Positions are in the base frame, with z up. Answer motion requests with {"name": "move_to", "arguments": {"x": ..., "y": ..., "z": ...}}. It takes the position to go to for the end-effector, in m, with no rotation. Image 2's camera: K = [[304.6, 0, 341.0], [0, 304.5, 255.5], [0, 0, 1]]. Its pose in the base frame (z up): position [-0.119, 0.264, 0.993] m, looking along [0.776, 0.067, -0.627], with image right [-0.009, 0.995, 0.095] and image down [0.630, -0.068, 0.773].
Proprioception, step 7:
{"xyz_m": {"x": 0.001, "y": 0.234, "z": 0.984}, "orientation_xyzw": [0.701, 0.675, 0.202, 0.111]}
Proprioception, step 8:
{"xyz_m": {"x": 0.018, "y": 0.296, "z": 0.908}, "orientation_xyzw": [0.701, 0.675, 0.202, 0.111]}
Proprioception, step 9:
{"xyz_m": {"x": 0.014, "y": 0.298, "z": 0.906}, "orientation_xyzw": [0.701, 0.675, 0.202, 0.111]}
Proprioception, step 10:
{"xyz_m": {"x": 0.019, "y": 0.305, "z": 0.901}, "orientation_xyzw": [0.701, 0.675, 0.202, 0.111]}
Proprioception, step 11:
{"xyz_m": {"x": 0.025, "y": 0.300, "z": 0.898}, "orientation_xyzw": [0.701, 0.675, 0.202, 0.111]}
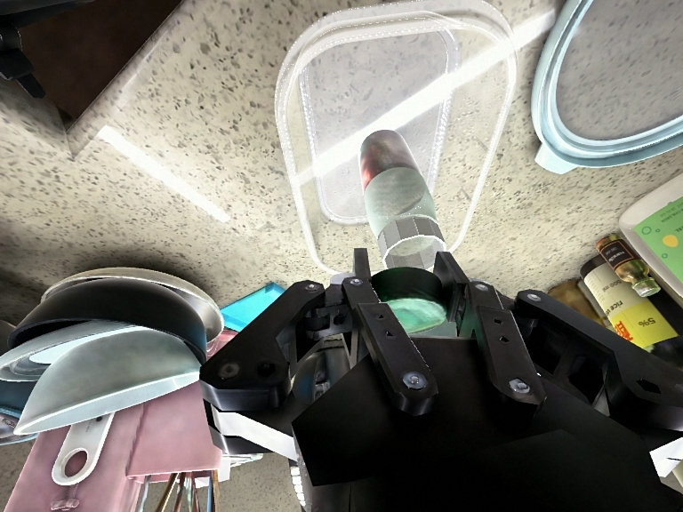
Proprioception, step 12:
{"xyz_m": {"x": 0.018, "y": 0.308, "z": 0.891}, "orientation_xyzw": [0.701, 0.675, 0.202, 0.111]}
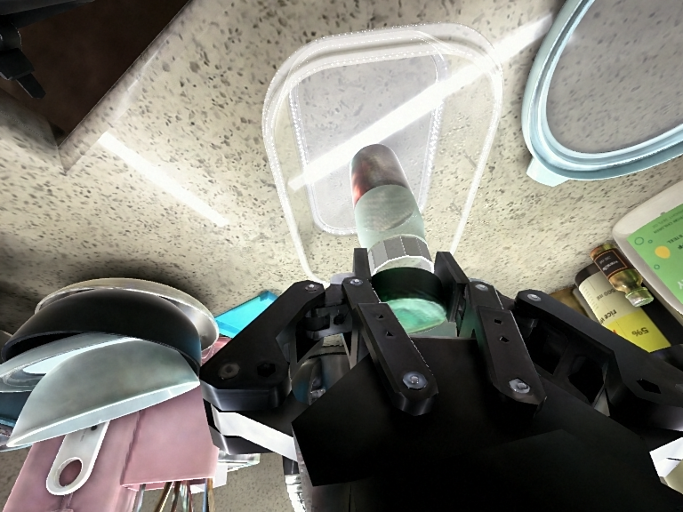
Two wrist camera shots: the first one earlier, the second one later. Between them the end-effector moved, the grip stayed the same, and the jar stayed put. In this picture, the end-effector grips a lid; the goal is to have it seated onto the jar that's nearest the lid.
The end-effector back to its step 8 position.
{"name": "move_to", "arguments": {"x": 0.018, "y": 0.296, "z": 0.908}}
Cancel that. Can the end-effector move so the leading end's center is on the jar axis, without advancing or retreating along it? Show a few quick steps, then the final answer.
Now at {"x": 0.018, "y": 0.308, "z": 0.891}
Move by {"x": 0.003, "y": 0.003, "z": 0.000}
x: 0.018 + 0.003 = 0.021
y: 0.308 + 0.003 = 0.311
z: 0.891 + 0.000 = 0.891
Answer: {"name": "move_to", "arguments": {"x": 0.021, "y": 0.311, "z": 0.891}}
